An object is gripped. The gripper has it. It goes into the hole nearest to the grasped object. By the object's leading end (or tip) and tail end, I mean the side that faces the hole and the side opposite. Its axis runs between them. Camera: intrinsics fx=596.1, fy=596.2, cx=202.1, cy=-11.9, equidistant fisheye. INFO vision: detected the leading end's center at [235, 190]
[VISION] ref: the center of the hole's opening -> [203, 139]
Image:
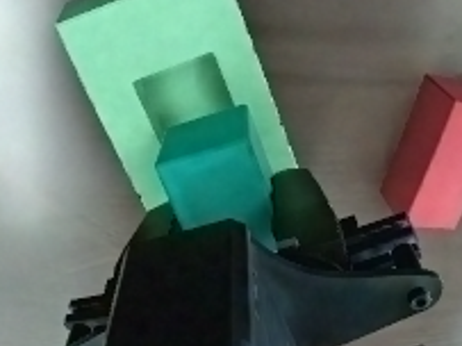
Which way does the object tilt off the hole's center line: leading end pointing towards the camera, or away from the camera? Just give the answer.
Away

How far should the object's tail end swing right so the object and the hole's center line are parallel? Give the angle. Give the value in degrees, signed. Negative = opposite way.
7

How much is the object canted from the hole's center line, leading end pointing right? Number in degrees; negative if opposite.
7

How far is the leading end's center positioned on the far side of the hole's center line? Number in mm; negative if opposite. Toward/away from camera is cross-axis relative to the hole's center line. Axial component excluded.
13.5

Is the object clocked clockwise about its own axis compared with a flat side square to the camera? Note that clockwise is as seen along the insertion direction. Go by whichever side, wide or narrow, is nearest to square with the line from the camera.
No

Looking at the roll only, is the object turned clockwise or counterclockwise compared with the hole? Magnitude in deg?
Clockwise, 1°

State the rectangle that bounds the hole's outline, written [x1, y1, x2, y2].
[131, 50, 268, 216]

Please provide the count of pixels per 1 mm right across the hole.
2.8

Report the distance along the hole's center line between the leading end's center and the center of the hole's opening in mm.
16.6 mm

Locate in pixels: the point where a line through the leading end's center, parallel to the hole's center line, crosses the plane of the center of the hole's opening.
[229, 166]

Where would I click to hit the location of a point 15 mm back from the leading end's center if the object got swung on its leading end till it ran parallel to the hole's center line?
[241, 215]
